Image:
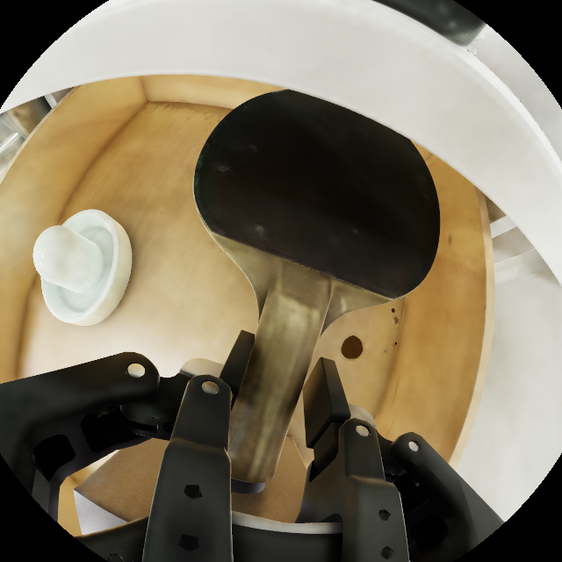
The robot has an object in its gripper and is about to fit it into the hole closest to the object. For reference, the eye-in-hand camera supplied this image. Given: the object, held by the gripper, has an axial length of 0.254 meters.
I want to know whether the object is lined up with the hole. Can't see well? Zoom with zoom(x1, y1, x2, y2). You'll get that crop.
zoom(90, 170, 430, 510)
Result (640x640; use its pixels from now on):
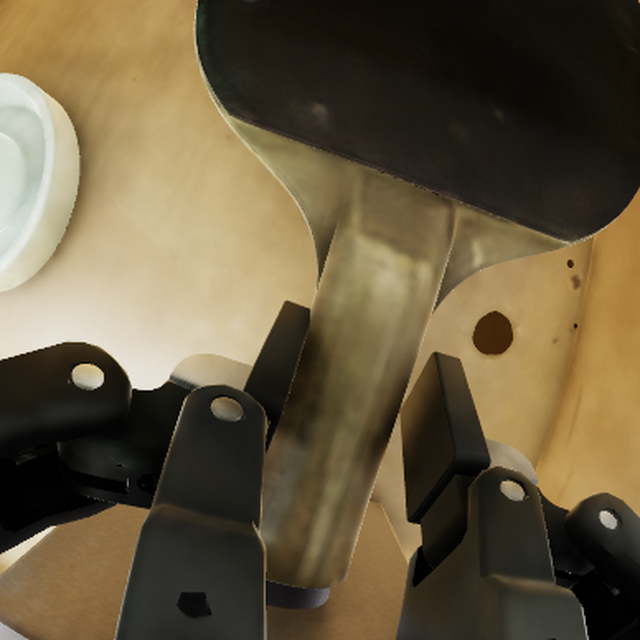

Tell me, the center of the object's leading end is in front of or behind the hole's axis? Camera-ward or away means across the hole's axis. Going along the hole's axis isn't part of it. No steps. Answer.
in front

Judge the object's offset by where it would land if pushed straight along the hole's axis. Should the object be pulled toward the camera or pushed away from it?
pushed

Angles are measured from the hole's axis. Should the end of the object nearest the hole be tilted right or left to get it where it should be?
right

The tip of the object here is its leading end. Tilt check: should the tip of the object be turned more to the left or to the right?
right

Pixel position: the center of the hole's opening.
(264, 572)

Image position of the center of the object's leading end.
(280, 557)

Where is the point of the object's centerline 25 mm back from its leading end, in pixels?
(309, 480)

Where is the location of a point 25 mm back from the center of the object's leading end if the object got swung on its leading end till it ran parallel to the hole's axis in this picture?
(305, 478)

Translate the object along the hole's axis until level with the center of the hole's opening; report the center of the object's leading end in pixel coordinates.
(273, 580)
